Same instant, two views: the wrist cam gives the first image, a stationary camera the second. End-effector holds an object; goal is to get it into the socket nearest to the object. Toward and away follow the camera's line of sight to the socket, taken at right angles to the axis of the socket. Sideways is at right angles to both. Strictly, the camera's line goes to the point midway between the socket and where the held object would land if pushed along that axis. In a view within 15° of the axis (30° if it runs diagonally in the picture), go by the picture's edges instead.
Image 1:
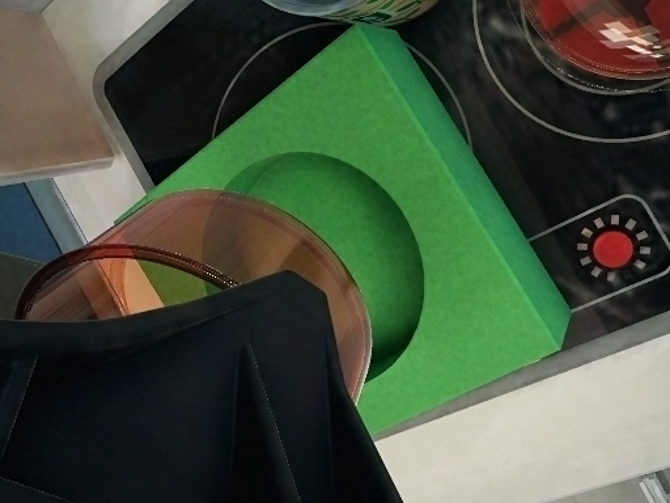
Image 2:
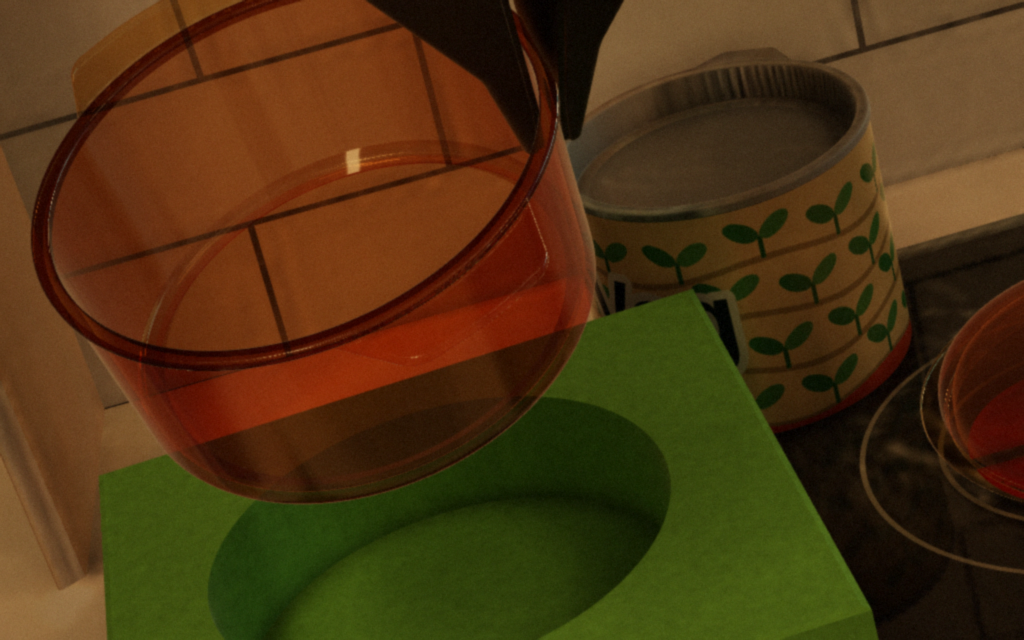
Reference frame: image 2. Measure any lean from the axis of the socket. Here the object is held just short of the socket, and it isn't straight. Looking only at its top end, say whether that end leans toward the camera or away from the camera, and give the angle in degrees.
Toward the camera, 16°

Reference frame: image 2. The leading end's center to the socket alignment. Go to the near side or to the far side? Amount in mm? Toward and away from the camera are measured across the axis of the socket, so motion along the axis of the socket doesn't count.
near side, 0.2 mm

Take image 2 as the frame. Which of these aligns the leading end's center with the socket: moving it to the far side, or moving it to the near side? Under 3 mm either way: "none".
none

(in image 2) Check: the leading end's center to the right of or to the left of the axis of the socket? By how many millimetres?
left, 0.4 mm

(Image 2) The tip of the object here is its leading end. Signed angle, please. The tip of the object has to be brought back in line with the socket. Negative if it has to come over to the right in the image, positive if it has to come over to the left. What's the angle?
5°

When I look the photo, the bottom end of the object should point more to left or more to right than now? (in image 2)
left
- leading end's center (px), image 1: [237, 314]
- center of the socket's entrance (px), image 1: [305, 275]
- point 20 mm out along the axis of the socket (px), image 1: [277, 291]
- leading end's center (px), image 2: [366, 320]
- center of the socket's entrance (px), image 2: [437, 529]
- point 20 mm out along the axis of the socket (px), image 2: [406, 434]
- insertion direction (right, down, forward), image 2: [0.25, 0.85, 0.47]
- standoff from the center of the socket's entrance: 42.8 mm
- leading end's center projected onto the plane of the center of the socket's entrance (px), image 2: [434, 529]
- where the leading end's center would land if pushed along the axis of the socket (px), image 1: [304, 275]

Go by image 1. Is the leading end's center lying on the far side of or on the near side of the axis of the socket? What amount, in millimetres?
far side, 0.4 mm

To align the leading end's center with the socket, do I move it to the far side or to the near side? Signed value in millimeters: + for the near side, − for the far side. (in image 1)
0.4
